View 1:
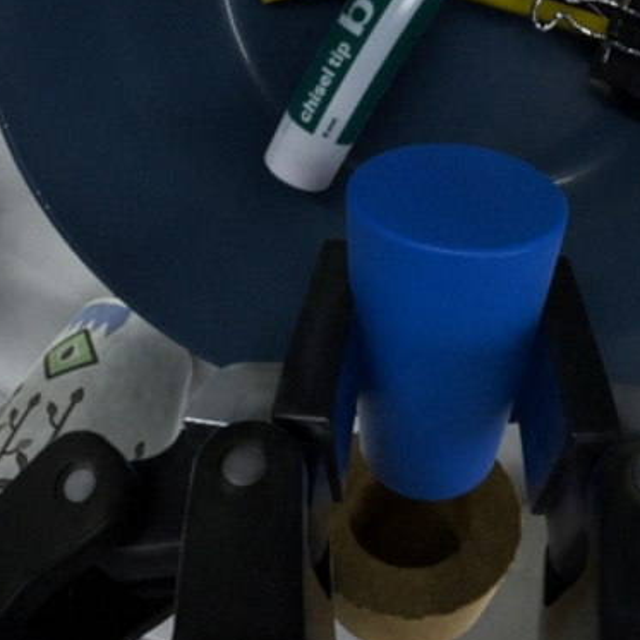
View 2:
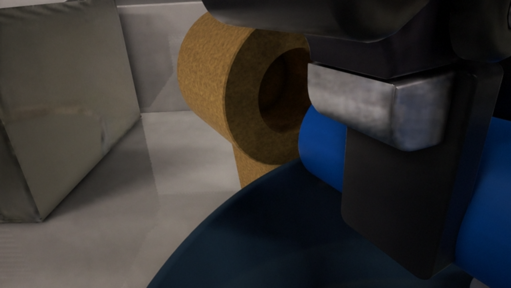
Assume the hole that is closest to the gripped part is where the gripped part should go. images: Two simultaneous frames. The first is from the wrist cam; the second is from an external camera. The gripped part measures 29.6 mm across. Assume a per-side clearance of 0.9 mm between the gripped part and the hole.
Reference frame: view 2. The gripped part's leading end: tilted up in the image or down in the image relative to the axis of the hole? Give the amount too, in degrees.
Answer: 2° down
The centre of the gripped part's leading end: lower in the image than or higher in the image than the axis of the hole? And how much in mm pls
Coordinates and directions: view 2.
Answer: 5.9 mm lower
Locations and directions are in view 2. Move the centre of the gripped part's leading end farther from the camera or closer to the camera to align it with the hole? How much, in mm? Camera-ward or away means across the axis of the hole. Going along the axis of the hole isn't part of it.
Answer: 0.0 mm
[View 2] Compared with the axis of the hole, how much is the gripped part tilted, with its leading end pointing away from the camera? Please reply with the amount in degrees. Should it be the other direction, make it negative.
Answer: +1
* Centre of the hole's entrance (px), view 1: (410, 510)
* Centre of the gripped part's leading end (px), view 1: (429, 440)
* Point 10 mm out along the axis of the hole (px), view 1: (411, 492)
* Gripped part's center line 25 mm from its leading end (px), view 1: (437, 365)
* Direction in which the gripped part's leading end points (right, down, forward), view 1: [-0.08, 0.76, 0.65]
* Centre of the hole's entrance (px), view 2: (296, 93)
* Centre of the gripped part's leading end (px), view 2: (337, 131)
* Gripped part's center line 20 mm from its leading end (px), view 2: (392, 155)
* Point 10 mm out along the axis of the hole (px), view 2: (314, 100)
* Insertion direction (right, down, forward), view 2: [-0.50, -0.36, 0.79]
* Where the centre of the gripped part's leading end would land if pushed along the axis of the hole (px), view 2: (289, 108)
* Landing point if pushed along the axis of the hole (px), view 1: (422, 493)
